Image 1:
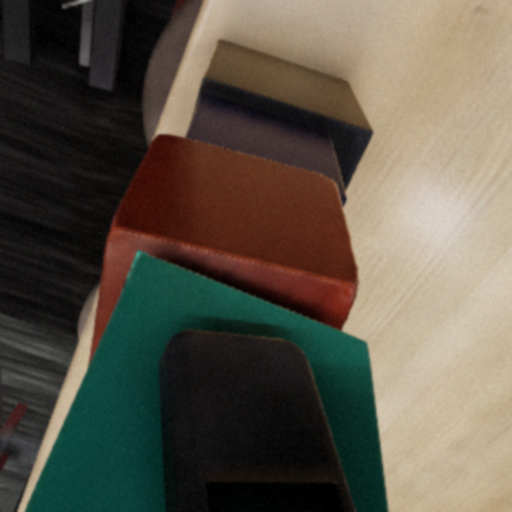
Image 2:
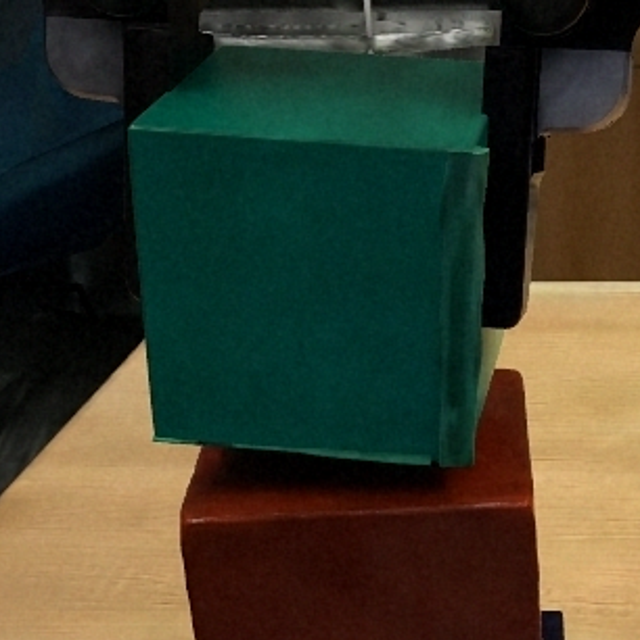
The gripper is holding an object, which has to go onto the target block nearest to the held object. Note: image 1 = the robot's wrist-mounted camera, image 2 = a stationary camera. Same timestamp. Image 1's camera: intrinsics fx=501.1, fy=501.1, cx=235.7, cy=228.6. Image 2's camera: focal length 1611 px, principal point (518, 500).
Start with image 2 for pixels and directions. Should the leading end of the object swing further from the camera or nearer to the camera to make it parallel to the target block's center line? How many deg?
4° nearer
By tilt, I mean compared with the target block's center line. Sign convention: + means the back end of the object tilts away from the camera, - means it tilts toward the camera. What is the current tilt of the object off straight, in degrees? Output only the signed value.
-4
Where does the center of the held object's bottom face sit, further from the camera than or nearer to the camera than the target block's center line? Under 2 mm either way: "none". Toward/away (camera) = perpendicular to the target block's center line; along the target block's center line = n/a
none
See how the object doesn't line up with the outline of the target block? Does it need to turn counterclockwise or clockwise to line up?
counterclockwise
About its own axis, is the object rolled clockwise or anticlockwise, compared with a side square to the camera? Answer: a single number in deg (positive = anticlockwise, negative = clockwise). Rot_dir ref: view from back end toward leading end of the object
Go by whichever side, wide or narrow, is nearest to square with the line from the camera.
-12
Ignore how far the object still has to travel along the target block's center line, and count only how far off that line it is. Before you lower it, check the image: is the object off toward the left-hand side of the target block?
Yes
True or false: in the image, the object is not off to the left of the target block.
False
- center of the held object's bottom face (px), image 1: (210, 367)
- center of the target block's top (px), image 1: (209, 347)
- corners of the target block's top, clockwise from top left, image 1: (106, 224), (366, 288), (286, 439), (82, 396)
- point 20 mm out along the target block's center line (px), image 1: (199, 428)
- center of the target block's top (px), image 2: (364, 434)
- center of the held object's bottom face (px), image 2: (342, 388)
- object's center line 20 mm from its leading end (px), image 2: (339, 263)
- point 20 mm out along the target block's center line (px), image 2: (352, 310)
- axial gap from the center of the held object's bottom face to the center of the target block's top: 7.6 mm
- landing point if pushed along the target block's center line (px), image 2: (347, 434)
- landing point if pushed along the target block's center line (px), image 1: (213, 339)
